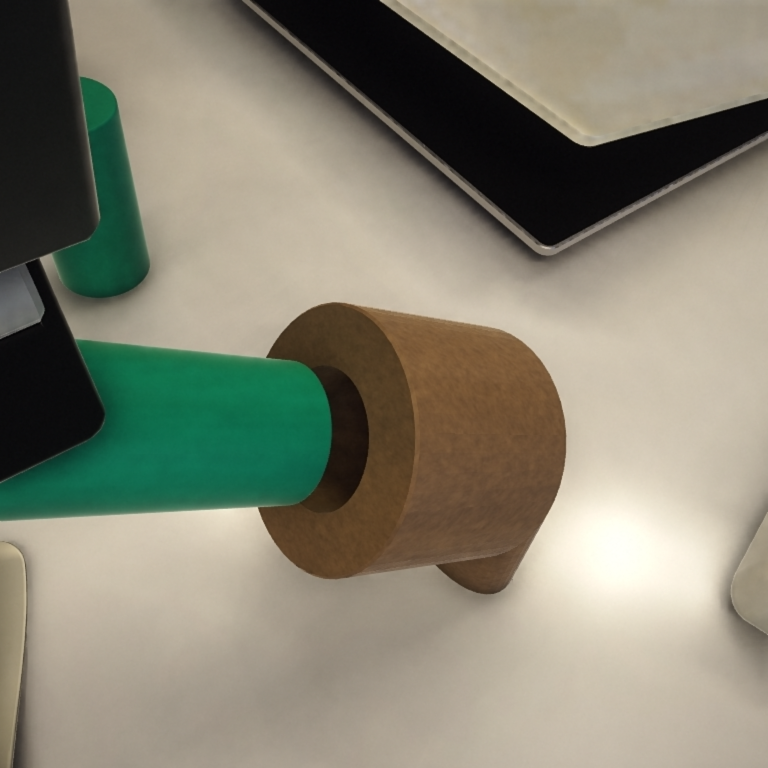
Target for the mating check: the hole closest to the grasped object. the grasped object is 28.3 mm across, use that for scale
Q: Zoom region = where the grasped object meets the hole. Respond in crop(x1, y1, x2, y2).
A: crop(40, 170, 480, 610)
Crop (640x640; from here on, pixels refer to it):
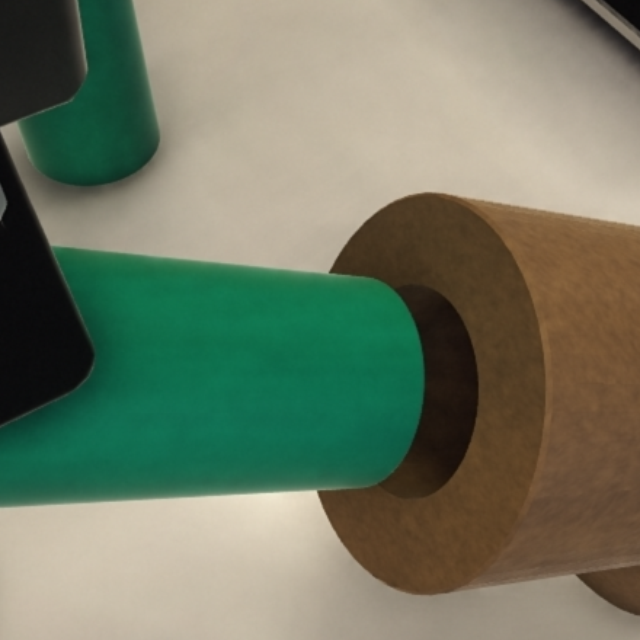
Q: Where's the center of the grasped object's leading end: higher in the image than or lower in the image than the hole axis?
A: Higher
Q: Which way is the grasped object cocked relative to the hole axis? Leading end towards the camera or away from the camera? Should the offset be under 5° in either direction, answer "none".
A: none
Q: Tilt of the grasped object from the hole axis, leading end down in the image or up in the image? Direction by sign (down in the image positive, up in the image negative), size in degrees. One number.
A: 0
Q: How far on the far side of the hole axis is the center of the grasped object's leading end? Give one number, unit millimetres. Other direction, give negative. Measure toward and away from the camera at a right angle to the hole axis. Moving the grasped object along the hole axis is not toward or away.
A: 3.1
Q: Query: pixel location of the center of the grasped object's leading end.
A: (360, 381)
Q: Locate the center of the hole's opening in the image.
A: (408, 391)
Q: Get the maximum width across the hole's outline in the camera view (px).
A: 215 px
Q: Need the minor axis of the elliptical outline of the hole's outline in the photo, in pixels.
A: 131 px
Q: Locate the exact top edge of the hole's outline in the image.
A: (410, 284)
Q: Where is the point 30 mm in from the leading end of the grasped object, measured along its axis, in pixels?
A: (150, 377)
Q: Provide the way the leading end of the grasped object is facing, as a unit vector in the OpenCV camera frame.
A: [0.74, 0.06, 0.67]
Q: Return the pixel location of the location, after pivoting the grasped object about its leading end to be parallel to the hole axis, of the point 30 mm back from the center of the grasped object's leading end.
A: (149, 378)
